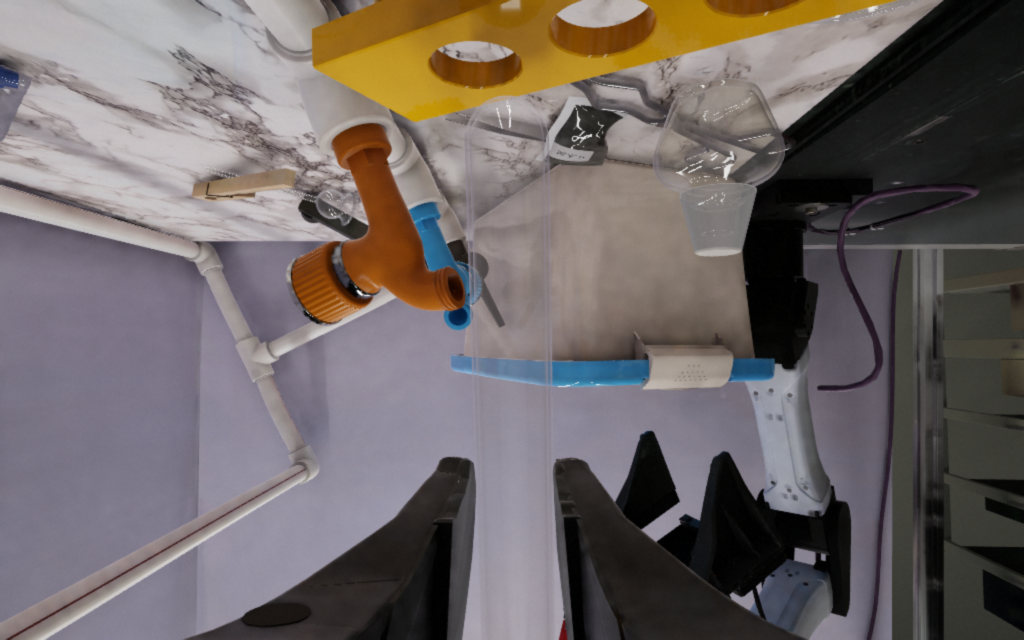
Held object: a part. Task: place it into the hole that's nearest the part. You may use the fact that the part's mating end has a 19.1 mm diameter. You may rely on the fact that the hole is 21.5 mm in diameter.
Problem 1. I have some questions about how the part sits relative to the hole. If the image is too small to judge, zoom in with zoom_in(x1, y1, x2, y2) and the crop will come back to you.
zoom_in(310, 0, 810, 500)
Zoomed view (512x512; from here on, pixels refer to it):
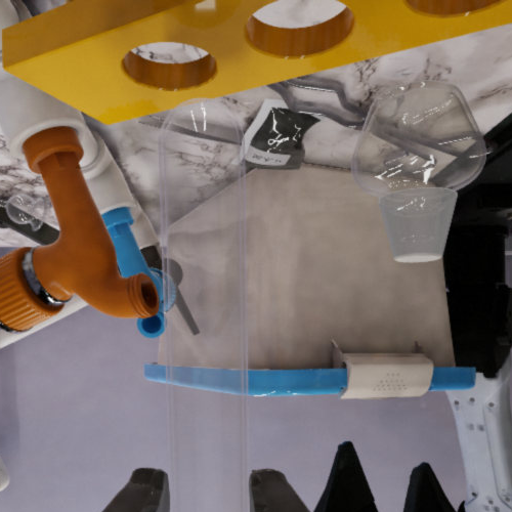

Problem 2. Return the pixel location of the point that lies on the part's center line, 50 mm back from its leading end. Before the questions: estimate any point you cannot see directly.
(205, 320)

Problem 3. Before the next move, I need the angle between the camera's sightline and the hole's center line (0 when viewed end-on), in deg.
63 degrees

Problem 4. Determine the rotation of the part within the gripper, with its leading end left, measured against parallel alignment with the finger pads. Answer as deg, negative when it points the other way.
0

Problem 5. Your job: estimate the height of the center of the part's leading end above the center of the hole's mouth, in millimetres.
10 mm

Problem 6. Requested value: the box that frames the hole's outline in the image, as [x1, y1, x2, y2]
[122, 42, 216, 89]

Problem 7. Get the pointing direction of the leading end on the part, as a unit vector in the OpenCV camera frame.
[-0.02, -0.99, -0.14]

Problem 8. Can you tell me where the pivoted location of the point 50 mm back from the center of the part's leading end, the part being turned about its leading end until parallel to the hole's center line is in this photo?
(200, 321)

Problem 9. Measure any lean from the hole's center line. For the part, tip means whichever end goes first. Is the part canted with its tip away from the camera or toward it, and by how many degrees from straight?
Tip toward the camera, 11°

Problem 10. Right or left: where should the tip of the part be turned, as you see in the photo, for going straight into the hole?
right

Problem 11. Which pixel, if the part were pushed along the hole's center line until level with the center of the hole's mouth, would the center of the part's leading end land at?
(200, 57)

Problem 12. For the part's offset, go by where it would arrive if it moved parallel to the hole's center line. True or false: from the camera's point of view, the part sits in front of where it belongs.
True

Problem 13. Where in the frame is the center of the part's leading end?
(200, 99)

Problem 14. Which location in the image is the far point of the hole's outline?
(170, 90)

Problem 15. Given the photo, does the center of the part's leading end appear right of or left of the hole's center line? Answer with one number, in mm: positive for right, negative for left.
7

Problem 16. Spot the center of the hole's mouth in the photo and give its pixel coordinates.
(169, 68)

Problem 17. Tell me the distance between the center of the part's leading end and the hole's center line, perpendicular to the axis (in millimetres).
9 mm
